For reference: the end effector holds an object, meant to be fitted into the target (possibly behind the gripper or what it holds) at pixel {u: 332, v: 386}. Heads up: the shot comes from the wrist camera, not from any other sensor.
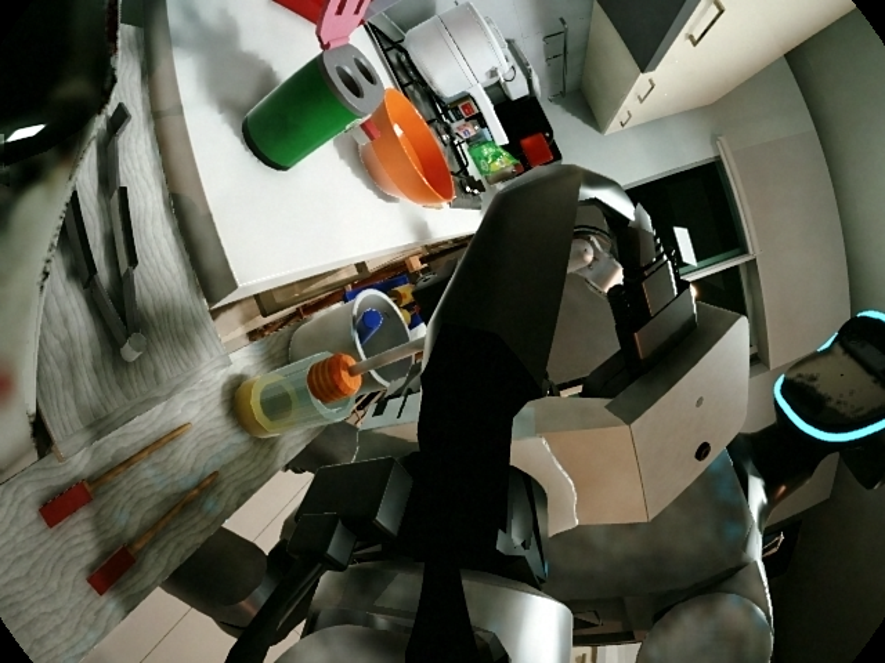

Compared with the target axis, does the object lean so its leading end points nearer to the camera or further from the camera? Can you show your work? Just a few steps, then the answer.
If it were straight, the object would be seen about 46° from end-on
It's seen about 53° from end-on
Its tail end leans 53 - 46 = 7° further from the camera, so its leading end points nearer to the camera
Answer: Nearer
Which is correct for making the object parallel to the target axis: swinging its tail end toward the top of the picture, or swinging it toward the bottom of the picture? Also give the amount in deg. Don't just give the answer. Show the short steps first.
Leading end at (318, 384)
50 mm back along its center line: (384, 358)
If it were straight, that would be at (381, 364)
The difference has a component of 4.8 px toward the top of the picture
At about 1.82 px/mm, that's 4.8 / 1.82 = 2.6 mm
Its tail end leans asin(2.6 / 50) = 3° that way, so its leading end points toward the bottom of the picture
Answer: Down, 3°
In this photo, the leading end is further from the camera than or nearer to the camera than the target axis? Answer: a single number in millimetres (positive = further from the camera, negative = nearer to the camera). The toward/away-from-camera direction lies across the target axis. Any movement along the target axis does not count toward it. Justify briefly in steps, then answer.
Leading end at (318, 384), target at (332, 386)
Gap along the axis ≈ 1.6 mm
Pushed straight in, it lands at (316, 385)
Its miss has a component of 15.1 px nearer to the camera
Scale that way ≈ 1.05 px/mm
Offset = 15.1 / 1.05 = 14.4 mm
Answer: -14.4
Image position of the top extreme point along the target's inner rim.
(324, 360)
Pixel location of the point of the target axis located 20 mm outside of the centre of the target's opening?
(355, 379)
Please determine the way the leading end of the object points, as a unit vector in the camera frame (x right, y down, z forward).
[-0.89, 0.36, 0.28]
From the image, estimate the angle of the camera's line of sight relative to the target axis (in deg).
48°
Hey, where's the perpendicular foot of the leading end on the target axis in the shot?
(334, 385)
